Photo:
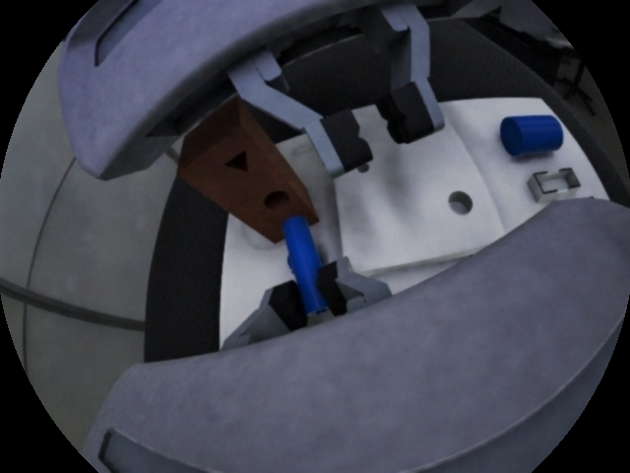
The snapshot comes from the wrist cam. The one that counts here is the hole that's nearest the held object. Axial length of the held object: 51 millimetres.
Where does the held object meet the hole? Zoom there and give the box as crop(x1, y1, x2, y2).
crop(200, 140, 390, 330)
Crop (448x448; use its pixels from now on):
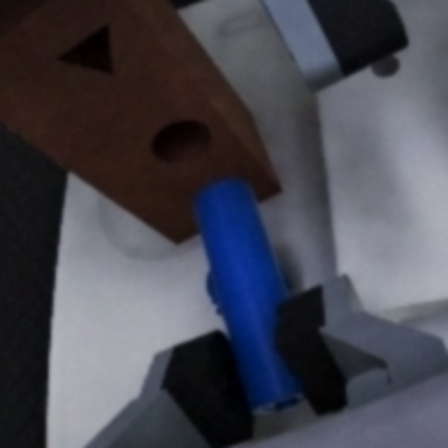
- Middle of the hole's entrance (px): x=181, y=142
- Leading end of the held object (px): x=222, y=196
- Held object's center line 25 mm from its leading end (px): x=251, y=291
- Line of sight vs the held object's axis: 57.5 deg
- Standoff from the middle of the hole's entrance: 19.7 mm
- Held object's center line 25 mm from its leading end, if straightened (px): x=253, y=290
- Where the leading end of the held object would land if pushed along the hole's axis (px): x=203, y=135

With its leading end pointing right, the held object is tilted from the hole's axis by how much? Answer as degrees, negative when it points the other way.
1.1

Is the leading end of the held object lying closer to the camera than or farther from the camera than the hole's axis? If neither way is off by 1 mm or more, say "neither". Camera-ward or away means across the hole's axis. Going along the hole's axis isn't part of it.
neither
